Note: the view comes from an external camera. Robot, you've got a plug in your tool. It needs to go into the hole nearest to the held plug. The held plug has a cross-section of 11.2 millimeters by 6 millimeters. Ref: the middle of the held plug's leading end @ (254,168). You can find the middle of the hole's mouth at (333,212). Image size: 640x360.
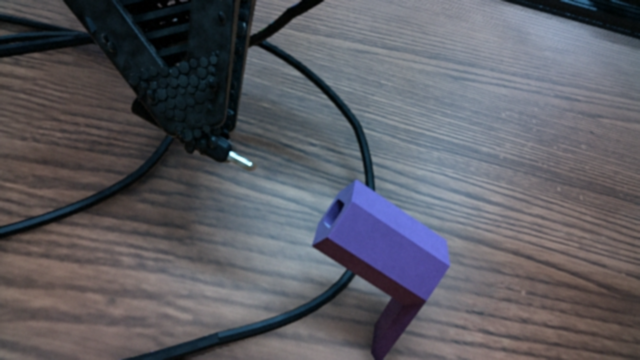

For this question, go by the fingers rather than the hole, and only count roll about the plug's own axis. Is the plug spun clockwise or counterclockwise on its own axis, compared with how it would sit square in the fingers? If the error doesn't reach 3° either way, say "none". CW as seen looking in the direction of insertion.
none

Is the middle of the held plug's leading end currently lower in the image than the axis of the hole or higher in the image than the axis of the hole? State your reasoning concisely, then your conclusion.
Leading end at (254,168), hole at (333,212)
Gap along the axis ≈ 25.3 mm
Pushed straight in, it lands at (331,218)
Its miss has a component of 6.4 px down in the image
Scale that way ≈ 3.56 px/mm
Offset = 6.4 / 3.56 = 1.8 mm
Final answer: lower

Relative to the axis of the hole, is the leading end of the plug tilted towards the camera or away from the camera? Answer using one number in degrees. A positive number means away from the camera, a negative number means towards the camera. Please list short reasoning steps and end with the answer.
If it were straight, the plug would be seen about 89° from end-on
It's seen about 96° from end-on
Its back end leans 96 - 89 = 7° away from the camera, so its leading end points towards the camera
Final answer: -7

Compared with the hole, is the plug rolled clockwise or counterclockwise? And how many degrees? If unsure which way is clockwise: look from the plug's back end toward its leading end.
0°

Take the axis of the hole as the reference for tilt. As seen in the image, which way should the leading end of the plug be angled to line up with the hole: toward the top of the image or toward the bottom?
bottom

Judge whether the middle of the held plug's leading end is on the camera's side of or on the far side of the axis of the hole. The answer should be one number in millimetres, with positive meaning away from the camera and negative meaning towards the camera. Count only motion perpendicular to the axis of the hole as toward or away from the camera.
-1.3

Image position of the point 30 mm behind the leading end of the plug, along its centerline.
(156,114)

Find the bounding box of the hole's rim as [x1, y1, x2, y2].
[323, 199, 344, 227]

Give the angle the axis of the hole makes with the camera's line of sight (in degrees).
77°

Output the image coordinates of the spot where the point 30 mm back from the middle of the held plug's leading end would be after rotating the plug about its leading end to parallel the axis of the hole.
(156,105)
